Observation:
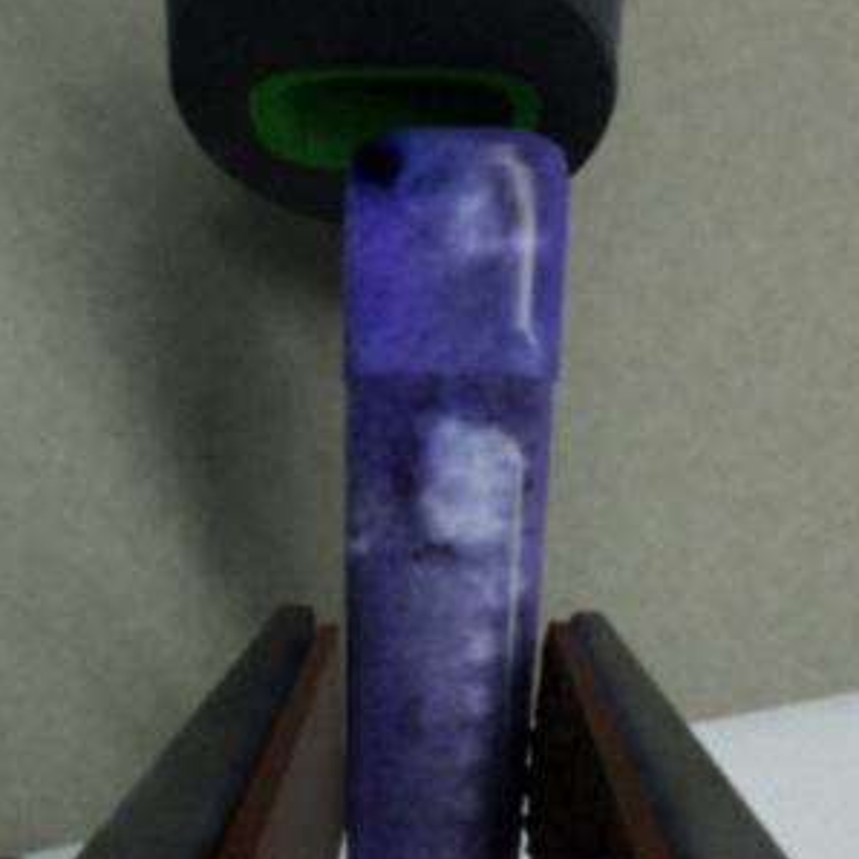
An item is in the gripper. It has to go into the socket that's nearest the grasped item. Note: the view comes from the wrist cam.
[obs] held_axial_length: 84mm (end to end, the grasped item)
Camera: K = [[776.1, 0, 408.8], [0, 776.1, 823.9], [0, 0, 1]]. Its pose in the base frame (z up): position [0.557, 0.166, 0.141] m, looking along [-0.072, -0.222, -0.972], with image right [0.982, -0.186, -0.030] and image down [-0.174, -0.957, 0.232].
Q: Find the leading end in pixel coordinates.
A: (457,151)
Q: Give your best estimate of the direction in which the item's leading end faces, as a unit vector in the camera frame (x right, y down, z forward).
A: [0.02, -0.95, -0.32]
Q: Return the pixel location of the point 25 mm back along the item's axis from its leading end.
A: (447,450)
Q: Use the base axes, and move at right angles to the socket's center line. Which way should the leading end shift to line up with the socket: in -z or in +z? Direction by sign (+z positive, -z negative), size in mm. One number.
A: -1.7
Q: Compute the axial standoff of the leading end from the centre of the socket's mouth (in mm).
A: 3.1 mm
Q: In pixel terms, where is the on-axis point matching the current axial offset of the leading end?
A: (394,162)
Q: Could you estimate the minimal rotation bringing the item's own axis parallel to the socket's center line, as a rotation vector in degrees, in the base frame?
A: [-5, 1, 0]
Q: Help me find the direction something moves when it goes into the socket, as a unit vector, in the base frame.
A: [0.21, 0.98, 0.00]
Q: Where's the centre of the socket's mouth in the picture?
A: (394,123)
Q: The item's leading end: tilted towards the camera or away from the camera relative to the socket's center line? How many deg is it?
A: Towards, 5°
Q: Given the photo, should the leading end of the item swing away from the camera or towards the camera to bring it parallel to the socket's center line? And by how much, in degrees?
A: Away, 5°
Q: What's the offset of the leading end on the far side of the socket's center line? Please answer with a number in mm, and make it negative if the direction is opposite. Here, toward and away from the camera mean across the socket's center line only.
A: -1.9
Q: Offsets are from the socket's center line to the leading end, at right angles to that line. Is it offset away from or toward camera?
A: Toward
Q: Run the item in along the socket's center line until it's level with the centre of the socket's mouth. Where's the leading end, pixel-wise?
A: (459,111)
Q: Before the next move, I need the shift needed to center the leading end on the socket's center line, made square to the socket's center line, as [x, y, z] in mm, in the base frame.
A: [-5.8, 1.2, -1.7]
